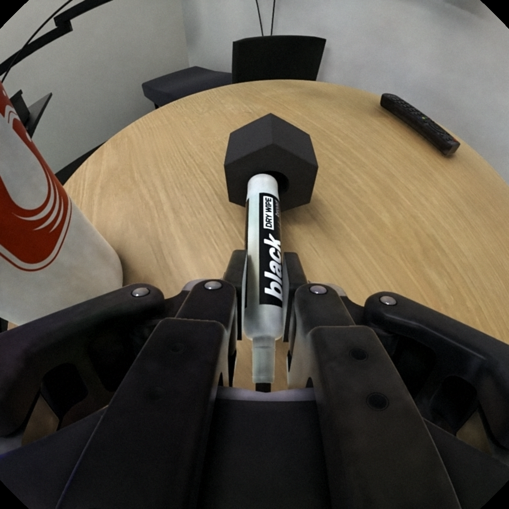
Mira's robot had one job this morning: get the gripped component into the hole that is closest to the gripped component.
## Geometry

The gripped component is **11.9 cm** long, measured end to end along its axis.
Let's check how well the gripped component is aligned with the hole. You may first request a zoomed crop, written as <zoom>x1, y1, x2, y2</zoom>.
<zoom>150, 130, 330, 310</zoom>
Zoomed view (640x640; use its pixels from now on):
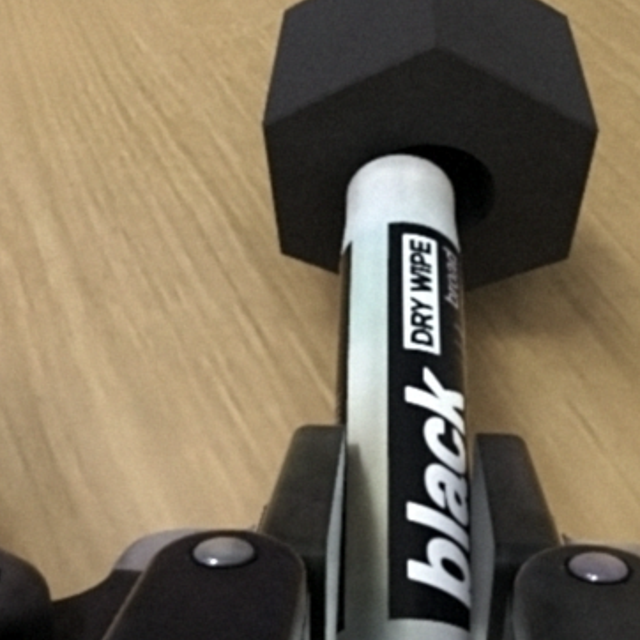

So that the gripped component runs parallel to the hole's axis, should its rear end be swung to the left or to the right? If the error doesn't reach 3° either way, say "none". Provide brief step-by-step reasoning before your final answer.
Leading end at [400, 195]
50 mm back along its center line: [401, 427]
If it were straight, that would be at [399, 443]
The difference has a component of 3.2 px to the right
At about 7.24 px/mm, that's 3.2 / 7.24 = 0.4 mm
Its rear end leans asin(0.4 / 50) = 0° that way
Final answer: none

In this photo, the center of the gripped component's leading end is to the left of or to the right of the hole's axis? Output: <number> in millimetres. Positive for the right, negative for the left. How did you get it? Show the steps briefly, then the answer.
Leading end at [400, 195], hole at [428, 195]
Gap along the axis ≈ 2.0 mm
Pushed straight in, it lands at [400, 187]
Its miss has a component of 28.2 px to the left
Scale that way ≈ 5.63 px/mm
Offset = 28.2 / 5.63 = 5.0 mm
Final answer: -5.0

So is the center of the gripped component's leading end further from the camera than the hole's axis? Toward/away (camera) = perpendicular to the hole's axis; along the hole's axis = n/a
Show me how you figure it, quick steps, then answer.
Leading end at [400, 195], hole at [428, 195]
Gap along the axis ≈ 2.0 mm
Pushed straight in, it lands at [400, 187]
Its miss has a component of 7.8 px nearer to the camera
Scale that way ≈ 4.06 px/mm
Offset = 7.8 / 4.06 = 1.9 mm
Final answer: No

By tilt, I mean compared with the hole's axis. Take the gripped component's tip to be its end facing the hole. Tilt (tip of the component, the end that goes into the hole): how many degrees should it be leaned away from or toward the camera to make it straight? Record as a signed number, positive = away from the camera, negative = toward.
-5°
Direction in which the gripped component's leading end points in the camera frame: [0.02, -0.82, 0.57]
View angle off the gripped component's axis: 39°
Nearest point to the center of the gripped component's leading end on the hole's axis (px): [428, 203]
